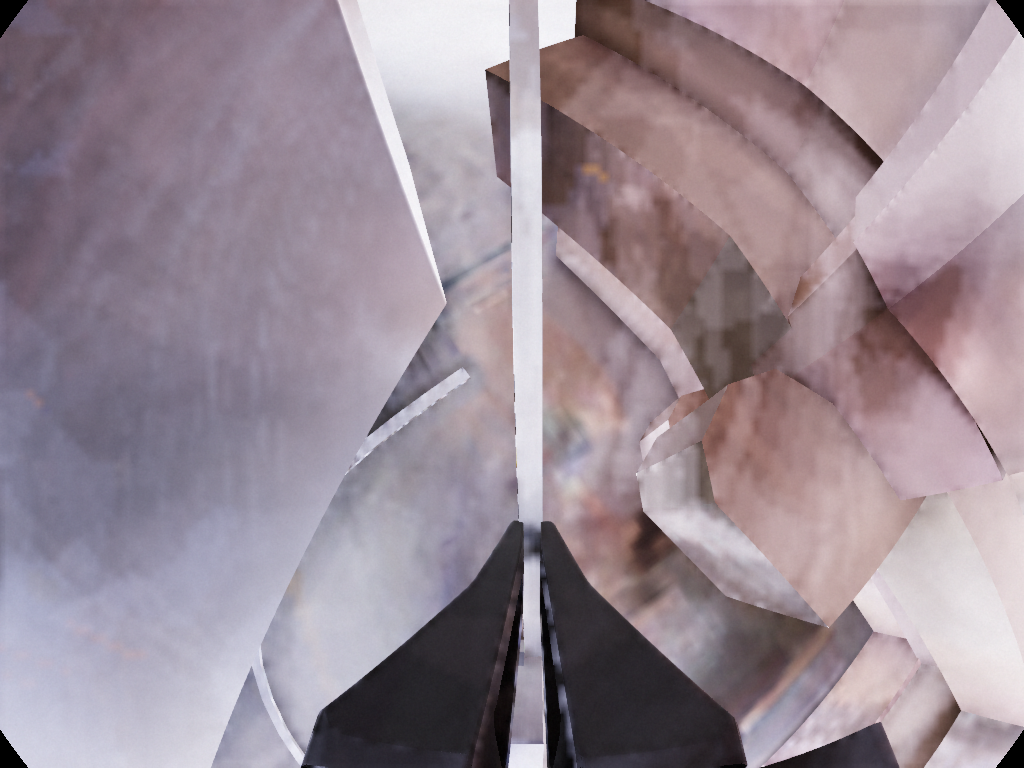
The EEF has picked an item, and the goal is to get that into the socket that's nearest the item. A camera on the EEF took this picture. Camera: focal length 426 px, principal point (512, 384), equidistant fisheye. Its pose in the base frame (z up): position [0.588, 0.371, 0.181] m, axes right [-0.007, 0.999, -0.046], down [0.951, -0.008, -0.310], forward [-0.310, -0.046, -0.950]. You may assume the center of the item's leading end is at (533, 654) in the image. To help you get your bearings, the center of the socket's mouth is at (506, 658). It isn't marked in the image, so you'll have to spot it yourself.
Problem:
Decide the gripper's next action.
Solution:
Tilt the item's rear end 13° farther from the camera, pivoting on its leading end. Roll it 6° clockwise, as seen from its rear end. Move the item 9 mm left. Then slide it straight in.

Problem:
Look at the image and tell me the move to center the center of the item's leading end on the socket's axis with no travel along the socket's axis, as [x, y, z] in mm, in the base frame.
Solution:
[-0.2, -9.2, -0.5]

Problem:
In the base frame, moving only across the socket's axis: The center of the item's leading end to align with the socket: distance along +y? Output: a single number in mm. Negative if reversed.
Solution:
-9

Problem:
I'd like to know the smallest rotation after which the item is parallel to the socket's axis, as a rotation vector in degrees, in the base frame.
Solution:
[0, -13, 0]
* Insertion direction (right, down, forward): [0.01, 0.99, 0.11]
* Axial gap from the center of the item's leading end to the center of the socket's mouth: 3 mm
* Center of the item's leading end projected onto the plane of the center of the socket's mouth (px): (533, 659)
